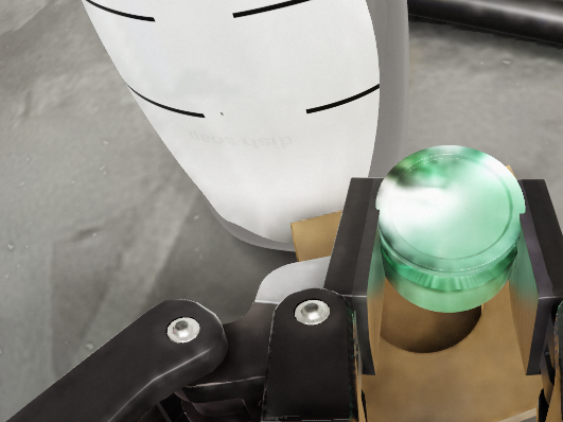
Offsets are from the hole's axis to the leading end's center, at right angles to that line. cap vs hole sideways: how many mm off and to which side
6.4 mm, right
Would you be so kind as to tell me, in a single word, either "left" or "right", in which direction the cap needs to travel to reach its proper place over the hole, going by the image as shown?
left
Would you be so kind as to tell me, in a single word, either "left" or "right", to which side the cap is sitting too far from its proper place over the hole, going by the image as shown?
right
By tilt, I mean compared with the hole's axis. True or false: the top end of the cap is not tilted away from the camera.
False
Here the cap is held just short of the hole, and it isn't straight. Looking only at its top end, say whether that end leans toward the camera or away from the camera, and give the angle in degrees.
Away from the camera, 3°
